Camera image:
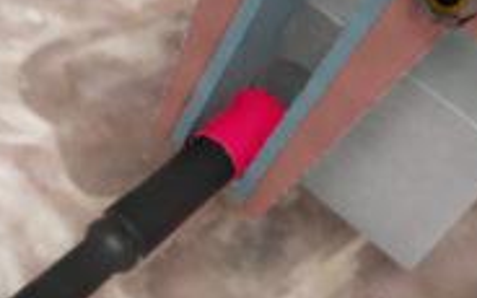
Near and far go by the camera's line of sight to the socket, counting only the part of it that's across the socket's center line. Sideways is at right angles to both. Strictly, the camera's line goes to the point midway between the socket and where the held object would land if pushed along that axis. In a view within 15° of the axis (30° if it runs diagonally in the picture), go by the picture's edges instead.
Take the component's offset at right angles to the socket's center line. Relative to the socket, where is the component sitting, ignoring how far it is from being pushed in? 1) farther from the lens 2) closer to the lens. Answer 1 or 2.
1
